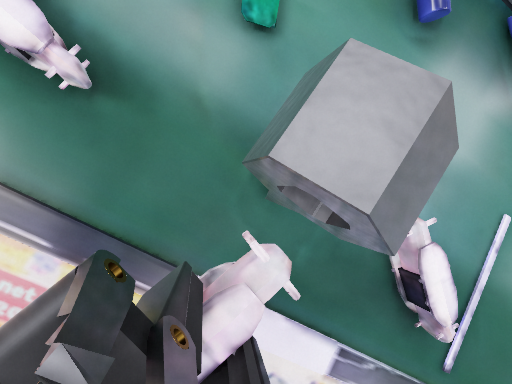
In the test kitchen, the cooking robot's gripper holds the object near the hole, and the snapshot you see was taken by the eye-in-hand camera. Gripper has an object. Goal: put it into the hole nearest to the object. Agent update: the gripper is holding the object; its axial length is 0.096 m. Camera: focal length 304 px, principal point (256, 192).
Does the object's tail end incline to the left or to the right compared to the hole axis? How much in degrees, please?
Left, 16°
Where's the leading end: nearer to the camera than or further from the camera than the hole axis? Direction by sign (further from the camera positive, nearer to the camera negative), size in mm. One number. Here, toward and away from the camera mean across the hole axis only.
-0.2
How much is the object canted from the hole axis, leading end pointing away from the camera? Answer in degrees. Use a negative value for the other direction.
1
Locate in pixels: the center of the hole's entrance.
(311, 206)
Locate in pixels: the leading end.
(283, 252)
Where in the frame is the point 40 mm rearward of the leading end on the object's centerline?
(210, 315)
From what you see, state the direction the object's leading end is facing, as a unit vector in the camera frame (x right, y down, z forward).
[0.77, -0.63, 0.11]
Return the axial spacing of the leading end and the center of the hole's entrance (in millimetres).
23.9 mm
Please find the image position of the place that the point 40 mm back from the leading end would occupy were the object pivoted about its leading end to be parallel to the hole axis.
(229, 334)
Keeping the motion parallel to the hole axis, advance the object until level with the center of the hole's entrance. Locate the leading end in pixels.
(312, 207)
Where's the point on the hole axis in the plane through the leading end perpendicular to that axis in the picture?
(282, 252)
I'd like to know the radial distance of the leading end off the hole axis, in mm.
0.6 mm
